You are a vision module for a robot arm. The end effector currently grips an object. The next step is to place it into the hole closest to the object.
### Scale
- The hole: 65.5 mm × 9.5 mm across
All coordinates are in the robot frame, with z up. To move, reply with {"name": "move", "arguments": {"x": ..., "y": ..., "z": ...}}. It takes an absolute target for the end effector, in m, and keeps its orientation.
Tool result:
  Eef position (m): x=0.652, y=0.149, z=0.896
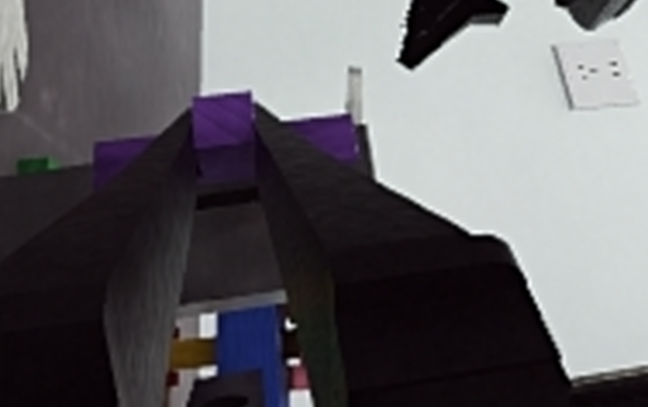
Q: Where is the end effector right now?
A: x=0.652, y=0.149, z=0.896
